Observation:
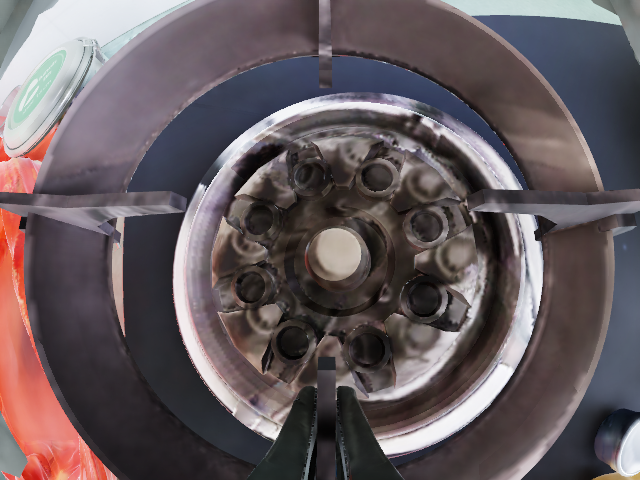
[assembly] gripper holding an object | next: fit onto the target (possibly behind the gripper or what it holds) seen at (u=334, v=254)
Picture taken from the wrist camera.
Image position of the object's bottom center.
(327, 238)
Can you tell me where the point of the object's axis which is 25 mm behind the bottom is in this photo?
(326, 219)
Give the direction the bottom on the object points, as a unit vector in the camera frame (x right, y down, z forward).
[0.03, 0.26, 0.97]
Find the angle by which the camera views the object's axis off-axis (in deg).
15.4
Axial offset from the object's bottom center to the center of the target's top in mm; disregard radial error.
Unclear from nearly end-on: probably 17 to 33 mm. A look from the side would help.
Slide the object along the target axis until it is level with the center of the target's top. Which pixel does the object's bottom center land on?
(333, 247)
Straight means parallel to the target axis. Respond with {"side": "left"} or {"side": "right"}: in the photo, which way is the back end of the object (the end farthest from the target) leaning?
{"side": "right"}
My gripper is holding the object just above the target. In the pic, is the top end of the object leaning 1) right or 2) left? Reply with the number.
1
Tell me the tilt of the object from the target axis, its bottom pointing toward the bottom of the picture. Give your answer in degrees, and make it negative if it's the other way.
0.8
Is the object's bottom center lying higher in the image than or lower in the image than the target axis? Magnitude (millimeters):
3.2 mm higher
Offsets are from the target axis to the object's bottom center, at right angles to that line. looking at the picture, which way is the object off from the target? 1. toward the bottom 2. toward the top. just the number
2
